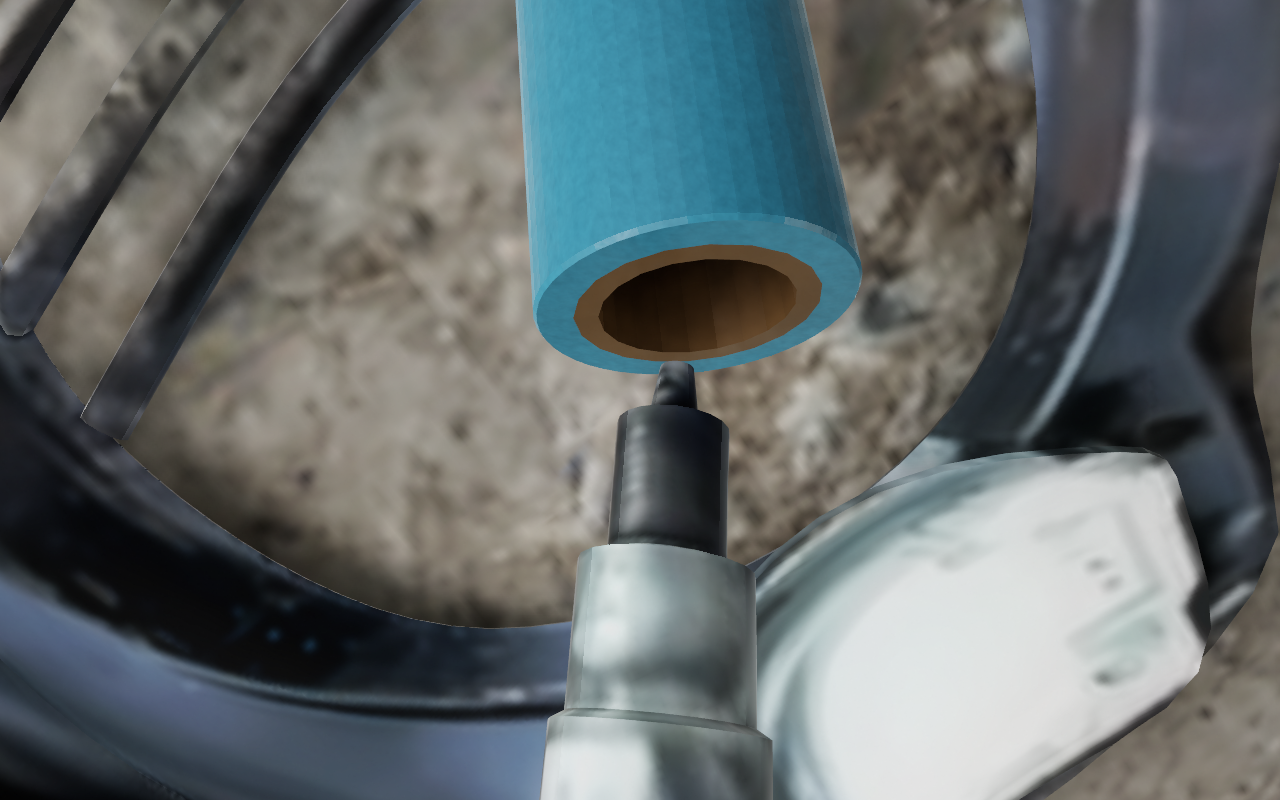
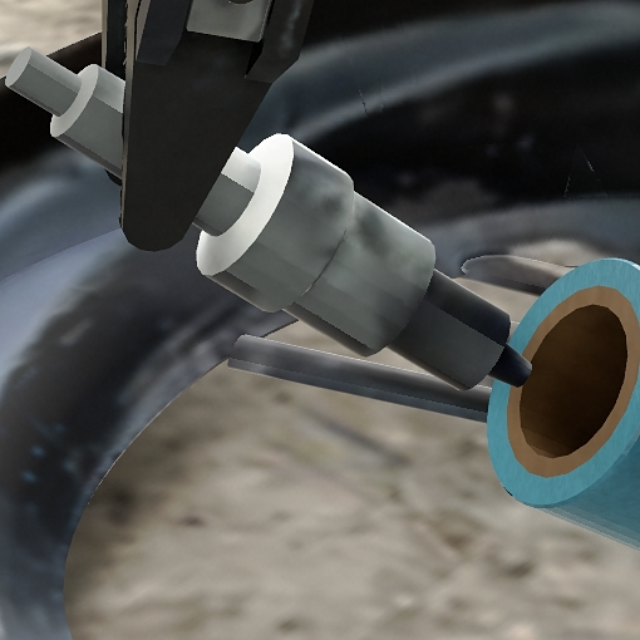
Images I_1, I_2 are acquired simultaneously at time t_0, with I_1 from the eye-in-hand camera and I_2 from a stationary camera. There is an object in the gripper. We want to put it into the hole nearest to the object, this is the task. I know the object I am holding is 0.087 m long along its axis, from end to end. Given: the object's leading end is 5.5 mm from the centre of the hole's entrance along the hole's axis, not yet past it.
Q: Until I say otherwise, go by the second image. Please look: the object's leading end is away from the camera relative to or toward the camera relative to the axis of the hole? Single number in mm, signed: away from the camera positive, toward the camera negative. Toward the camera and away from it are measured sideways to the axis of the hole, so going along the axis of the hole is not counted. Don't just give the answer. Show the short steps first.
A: The second image: leading end at (523, 375), hole at (572, 381)
The first image: leading end at (676, 368), hole at (697, 310)
Let g be the gap along the axis, d the offset away from the second image's camera, and s the offset downward in the second image
s ≈ 2.1 mm
In the second image it looks 6.7 mm out along the axis: 0.81 g + 0.59 d = 6.7
In the first image it looks -3.2 mm across the axis (right is positive): -0.98 d + 0.21 s = -3.2
Solving: g = 5.6 mm, d = 3.7 mm
Final answer: 3.7
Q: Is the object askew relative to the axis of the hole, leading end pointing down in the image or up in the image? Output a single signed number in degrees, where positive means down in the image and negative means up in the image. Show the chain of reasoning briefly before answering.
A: Leading end at (523, 375)
50 mm back along its center line: (243, 202)
If it were straight, that would be at (241, 250)
The difference has a component of 44.8 px up in the image
At about 7.51 px/mm, that's 44.8 / 7.51 = 6.0 mm
Its rear end leans asin(6.0 / 50) = 7° that way, so its leading end points down in the image
Final answer: 7
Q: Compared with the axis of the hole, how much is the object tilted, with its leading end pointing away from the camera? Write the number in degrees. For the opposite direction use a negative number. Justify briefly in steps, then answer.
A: If it were straight, the object would be seen about 55° from end-on
It's seen about 62° from end-on
Its rear end leans 62 - 55 = 7° away from the camera, so its leading end points toward the camera
Final answer: -7
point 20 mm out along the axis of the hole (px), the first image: (720, 478)
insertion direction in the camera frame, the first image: [-0.10, -0.93, 0.36]
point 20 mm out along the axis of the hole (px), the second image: (465, 333)
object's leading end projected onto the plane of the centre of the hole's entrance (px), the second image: (552, 388)
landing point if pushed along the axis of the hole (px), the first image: (671, 325)
